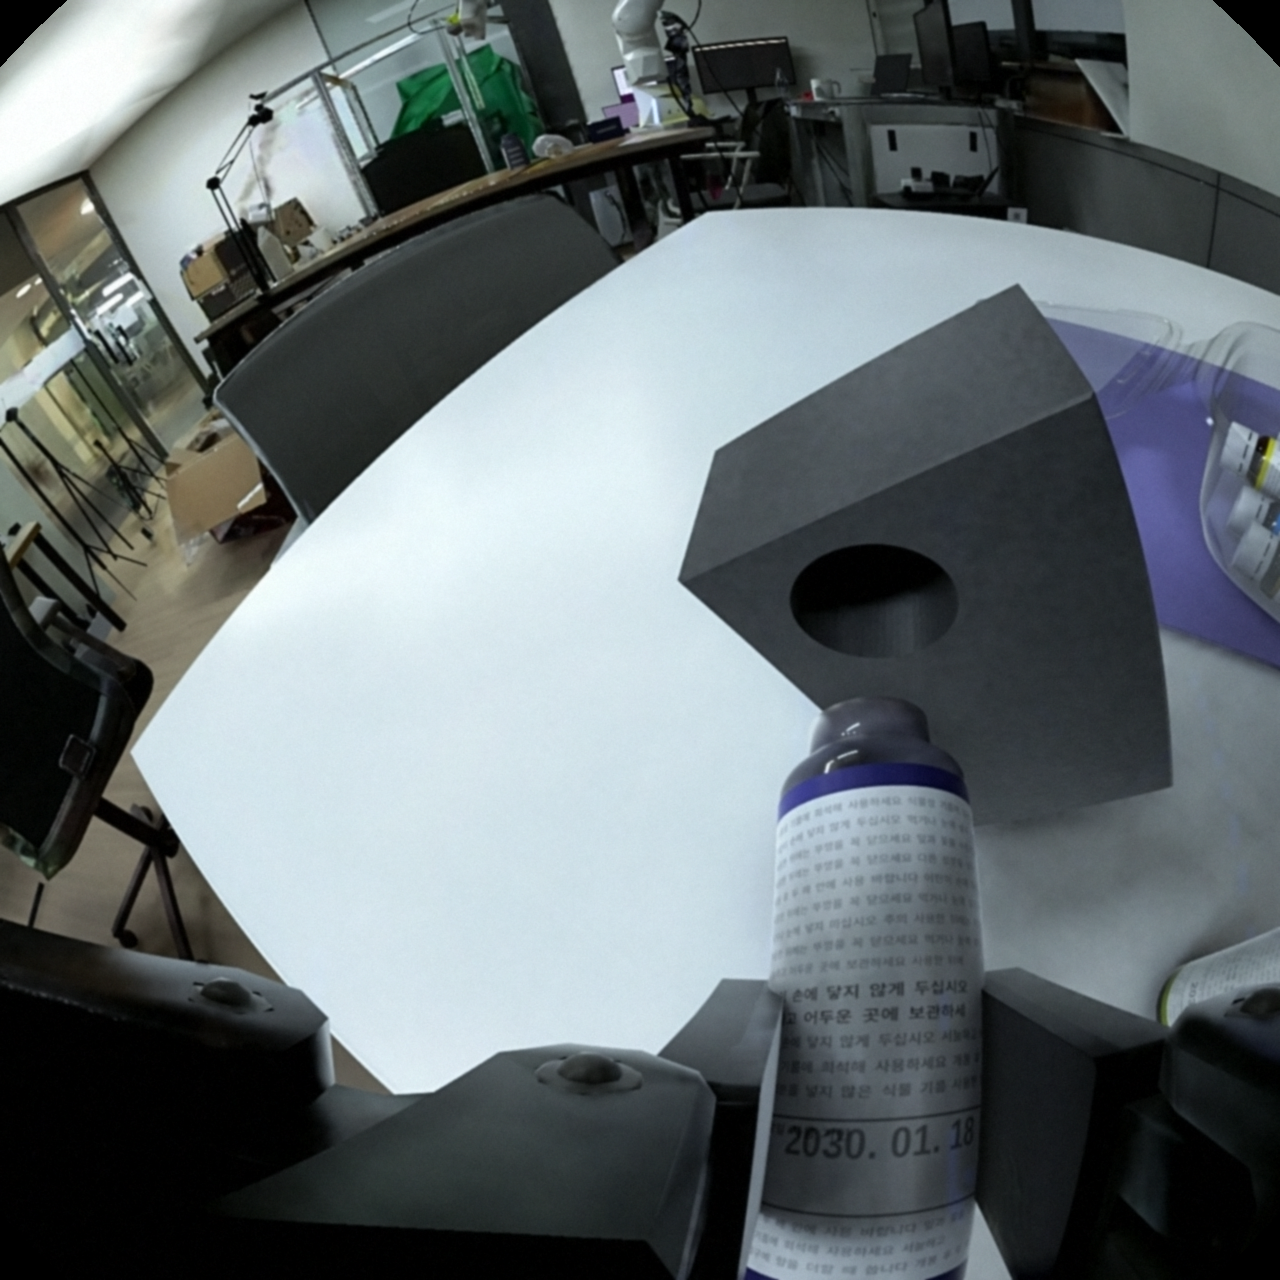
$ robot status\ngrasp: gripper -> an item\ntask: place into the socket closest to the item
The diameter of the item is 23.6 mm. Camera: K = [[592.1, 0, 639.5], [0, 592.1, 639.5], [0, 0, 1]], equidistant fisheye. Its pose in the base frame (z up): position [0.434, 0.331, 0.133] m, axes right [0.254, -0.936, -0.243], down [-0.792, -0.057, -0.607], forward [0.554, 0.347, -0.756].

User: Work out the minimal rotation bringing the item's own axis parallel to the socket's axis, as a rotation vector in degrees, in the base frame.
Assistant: [0, -3, -8]

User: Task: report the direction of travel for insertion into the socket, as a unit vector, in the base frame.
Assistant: [1.00, 0.00, 0.00]

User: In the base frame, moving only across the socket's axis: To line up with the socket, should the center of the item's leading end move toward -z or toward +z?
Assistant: +z

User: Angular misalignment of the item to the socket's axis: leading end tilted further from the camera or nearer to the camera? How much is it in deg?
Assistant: Further, 2°

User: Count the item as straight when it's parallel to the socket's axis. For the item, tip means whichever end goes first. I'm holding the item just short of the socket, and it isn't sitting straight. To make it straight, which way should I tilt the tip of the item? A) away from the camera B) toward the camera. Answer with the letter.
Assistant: B

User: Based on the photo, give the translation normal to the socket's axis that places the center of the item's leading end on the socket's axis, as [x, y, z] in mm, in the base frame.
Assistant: [0.0, 0.0, 3.9]

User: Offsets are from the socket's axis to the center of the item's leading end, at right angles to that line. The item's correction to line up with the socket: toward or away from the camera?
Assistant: Toward

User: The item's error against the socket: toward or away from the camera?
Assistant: Away

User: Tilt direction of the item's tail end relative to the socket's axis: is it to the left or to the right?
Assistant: Right

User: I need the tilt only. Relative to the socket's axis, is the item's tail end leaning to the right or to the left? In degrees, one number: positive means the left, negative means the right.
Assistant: -8
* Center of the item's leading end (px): (868, 731)
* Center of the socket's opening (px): (874, 607)
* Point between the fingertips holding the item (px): (866, 1060)
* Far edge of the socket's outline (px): (873, 658)
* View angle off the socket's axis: 49°
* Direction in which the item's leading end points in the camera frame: [0.14, -0.77, 0.63]
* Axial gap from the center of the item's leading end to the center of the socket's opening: 17.9 mm
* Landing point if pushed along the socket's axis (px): (872, 624)
